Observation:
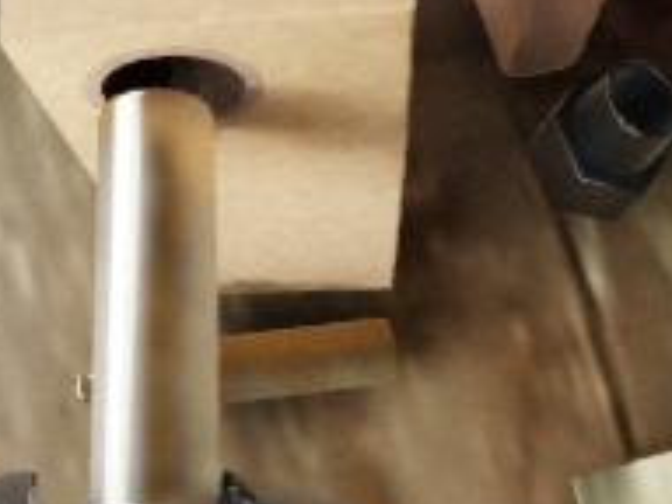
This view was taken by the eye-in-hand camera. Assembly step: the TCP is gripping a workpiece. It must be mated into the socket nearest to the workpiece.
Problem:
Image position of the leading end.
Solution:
(155, 114)

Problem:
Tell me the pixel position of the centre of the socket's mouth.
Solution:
(173, 89)

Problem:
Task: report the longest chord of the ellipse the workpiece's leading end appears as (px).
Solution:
115

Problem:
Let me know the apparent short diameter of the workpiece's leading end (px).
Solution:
56

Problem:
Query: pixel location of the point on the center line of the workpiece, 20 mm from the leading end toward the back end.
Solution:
(155, 294)

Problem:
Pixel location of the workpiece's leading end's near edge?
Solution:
(154, 85)

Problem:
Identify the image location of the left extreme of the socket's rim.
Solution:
(99, 90)

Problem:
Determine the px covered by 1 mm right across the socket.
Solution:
9.8

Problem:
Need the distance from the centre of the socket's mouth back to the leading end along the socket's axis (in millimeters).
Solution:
1.8

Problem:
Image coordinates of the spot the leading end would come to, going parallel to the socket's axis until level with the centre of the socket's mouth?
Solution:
(155, 99)

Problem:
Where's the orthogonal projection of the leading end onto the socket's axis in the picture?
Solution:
(174, 104)

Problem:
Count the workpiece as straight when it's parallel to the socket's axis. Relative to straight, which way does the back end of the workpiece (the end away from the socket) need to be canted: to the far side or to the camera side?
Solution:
Far side

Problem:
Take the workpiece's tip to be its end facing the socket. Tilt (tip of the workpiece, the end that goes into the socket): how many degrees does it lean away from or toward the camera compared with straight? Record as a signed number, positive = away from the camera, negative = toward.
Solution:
4°

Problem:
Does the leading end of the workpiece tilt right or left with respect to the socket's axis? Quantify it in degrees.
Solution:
1° right

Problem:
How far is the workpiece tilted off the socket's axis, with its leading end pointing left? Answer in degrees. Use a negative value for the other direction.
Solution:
-1

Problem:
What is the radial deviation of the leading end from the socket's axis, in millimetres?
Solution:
3.0

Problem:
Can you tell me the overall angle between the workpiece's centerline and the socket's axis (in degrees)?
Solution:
4
